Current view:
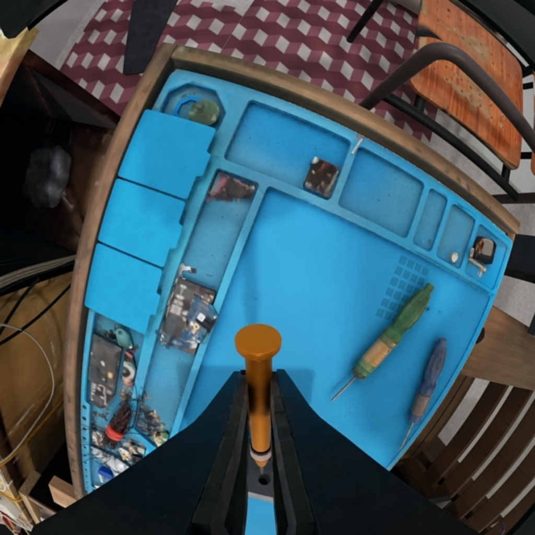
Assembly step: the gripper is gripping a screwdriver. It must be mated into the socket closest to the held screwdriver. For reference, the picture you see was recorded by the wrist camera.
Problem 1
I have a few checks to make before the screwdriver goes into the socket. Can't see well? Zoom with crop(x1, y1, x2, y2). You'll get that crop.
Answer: crop(230, 420, 330, 520)
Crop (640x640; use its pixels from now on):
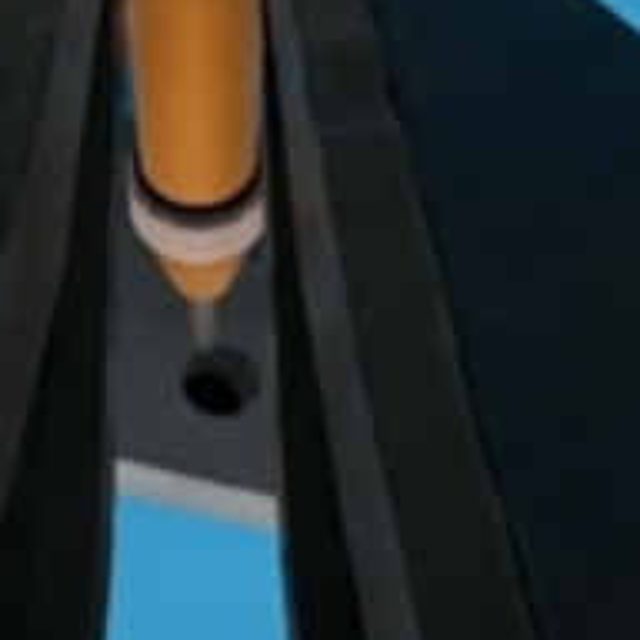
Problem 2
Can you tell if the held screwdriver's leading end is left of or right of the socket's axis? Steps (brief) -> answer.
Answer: Leading end at (204, 345), socket at (221, 380)
Gap along the axis ≈ 4.7 mm
Pushed straight in, it lands at (200, 353)
Its miss has a component of 20.9 px left
Scale that way ≈ 10.86 px/mm
Offset = 20.9 / 10.86 = 1.9 mm
So: Left
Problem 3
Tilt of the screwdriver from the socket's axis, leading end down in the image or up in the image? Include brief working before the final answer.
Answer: Leading end at (204, 345)
50 mm back along its center line: (196, 115)
If it were straight, that would be at (263, 234)
The difference has a component of 121.1 px up in the image
At about 13.58 px/mm, that's 121.1 / 13.58 = 8.9 mm
Its back end leans asin(8.9 / 50) = 10° that way, so its leading end points down in the image
So: Down
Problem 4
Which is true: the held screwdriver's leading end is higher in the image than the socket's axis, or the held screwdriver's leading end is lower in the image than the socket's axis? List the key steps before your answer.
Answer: Leading end at (204, 345), socket at (221, 380)
Gap along the axis ≈ 4.7 mm
Pushed straight in, it lands at (200, 353)
Its miss has a component of 27.1 px up in the image
Scale that way ≈ 9.79 px/mm
Offset = 27.1 / 9.79 = 2.8 mm
So: Higher
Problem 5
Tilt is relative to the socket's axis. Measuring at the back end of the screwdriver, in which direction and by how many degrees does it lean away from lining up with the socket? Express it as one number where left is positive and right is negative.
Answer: +5°
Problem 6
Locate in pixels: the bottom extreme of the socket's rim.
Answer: (221, 416)
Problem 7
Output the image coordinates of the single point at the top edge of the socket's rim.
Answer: (221, 344)
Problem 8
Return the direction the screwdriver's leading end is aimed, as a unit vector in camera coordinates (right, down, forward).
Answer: [0.00, 0.89, 0.46]
